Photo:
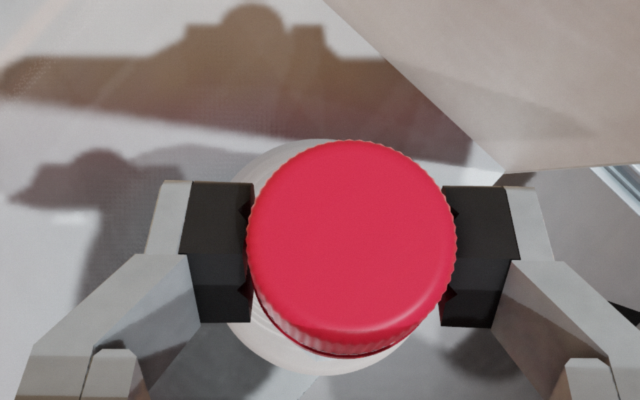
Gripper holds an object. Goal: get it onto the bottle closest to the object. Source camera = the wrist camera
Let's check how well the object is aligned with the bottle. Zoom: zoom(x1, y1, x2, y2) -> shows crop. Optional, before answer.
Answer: zoom(130, 0, 500, 370)
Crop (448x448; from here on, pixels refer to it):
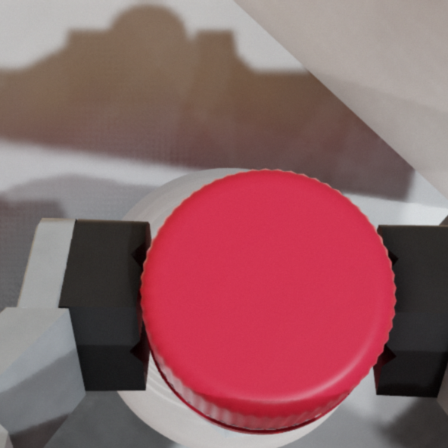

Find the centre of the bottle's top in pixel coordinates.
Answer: (252, 351)

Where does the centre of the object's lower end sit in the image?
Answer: (259, 320)

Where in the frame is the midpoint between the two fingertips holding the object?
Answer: (262, 247)

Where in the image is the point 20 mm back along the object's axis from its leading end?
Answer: (268, 288)

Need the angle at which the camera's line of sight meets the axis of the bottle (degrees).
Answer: 9 degrees

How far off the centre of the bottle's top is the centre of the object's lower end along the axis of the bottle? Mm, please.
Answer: Hard to tell from nearly end-on: about 1 to 15 mm. A look from the side would help.

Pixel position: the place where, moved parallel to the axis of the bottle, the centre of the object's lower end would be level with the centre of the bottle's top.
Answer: (257, 317)

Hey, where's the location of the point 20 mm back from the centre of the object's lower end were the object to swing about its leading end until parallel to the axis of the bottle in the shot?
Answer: (272, 337)

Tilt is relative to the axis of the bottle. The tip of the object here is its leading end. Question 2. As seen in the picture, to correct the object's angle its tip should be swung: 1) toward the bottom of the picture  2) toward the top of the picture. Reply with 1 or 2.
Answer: 2

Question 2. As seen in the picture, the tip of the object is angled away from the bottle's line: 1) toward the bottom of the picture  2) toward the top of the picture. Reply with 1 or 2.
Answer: 1

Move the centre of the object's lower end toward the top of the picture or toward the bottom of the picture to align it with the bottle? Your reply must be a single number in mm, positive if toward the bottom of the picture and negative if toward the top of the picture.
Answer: +4.9

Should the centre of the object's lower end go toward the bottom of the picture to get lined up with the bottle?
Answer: Yes

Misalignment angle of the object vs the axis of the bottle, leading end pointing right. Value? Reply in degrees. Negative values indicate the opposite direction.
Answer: +1

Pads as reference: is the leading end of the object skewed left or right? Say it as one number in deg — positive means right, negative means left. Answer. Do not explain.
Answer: -2
